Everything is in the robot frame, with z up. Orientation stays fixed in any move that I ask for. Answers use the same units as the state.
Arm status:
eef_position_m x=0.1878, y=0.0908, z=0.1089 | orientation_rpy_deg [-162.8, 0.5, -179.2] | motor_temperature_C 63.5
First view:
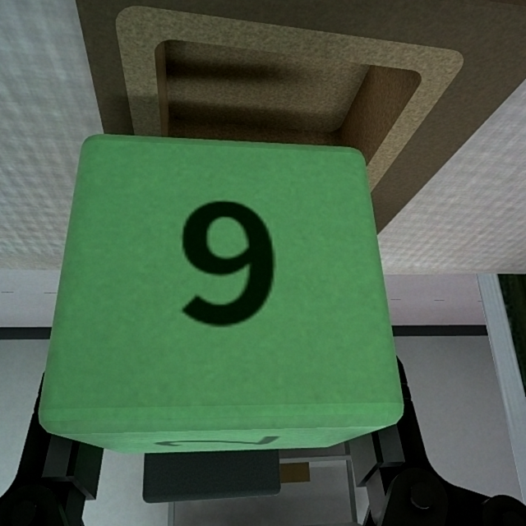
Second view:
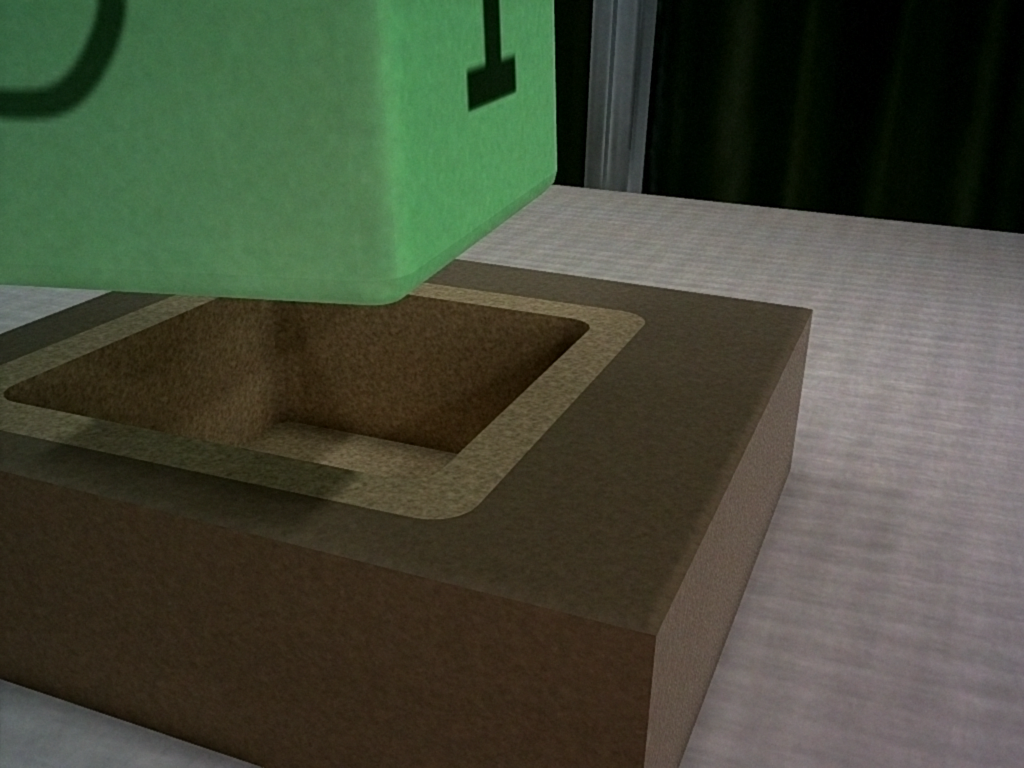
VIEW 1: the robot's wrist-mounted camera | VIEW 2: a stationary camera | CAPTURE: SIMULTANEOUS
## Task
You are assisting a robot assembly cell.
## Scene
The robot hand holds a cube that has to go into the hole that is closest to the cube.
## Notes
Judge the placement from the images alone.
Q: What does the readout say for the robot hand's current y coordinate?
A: 0.0908
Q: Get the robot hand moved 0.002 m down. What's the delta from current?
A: x=0.0000, y=0.0000, z=-0.0020
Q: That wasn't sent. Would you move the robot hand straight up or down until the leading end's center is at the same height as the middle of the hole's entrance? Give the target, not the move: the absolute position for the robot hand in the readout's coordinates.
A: x=0.1878, y=0.0908, z=0.0825
